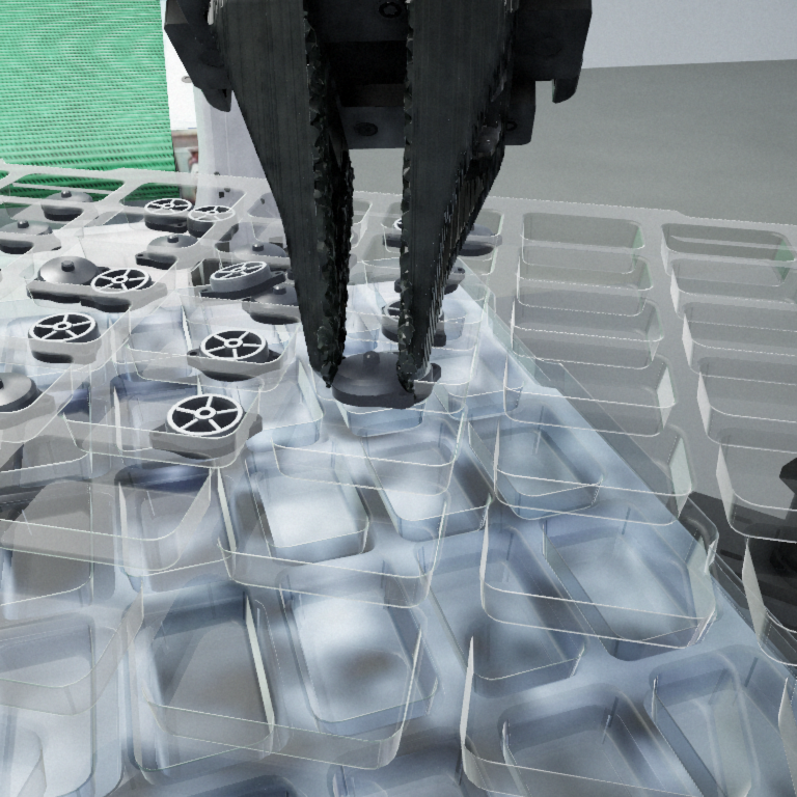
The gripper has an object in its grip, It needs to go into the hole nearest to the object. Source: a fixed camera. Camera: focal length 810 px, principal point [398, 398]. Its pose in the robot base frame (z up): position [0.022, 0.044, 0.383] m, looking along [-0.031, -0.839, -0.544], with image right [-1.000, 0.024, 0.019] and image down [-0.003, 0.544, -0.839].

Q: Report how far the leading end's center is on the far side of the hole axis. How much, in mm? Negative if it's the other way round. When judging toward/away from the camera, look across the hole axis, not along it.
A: 4.4

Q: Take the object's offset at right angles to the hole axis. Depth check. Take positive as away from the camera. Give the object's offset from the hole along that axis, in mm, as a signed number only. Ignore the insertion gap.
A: +4.4

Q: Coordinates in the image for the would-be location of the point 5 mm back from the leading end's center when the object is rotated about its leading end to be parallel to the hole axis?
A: [373, 370]

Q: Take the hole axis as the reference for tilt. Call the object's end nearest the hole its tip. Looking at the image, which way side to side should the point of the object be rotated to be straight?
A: Left

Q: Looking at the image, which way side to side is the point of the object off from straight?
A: Right

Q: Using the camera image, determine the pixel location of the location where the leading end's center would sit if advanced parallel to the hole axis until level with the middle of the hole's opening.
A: [373, 410]

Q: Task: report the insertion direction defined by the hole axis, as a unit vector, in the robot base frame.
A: [0.00, 0.00, -1.00]

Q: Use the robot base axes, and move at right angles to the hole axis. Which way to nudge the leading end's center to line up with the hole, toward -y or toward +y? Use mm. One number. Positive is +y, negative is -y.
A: 4.4

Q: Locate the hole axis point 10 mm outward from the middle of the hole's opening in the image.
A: [369, 383]

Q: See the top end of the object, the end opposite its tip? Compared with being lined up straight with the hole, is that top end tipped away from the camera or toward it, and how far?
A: Away from the camera, 8 degrees.

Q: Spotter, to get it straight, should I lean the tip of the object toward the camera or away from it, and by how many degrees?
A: Away from the camera, 8°

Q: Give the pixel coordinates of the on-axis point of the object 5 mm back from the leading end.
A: [372, 369]

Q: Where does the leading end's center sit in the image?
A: [373, 389]

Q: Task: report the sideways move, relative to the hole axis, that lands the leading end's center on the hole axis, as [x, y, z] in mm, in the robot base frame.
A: [0.8, 4.4, 0.0]

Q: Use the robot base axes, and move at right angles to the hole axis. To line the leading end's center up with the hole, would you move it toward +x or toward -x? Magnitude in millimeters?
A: 0.8 mm +x

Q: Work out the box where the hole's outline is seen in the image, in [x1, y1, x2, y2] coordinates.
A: [263, 381, 467, 466]

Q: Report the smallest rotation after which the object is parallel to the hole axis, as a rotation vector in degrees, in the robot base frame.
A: [-8, -3, 0]

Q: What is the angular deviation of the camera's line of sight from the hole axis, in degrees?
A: 55

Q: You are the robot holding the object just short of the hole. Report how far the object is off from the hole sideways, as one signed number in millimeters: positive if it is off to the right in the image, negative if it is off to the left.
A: +0.8 mm

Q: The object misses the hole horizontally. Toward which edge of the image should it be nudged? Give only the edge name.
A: left
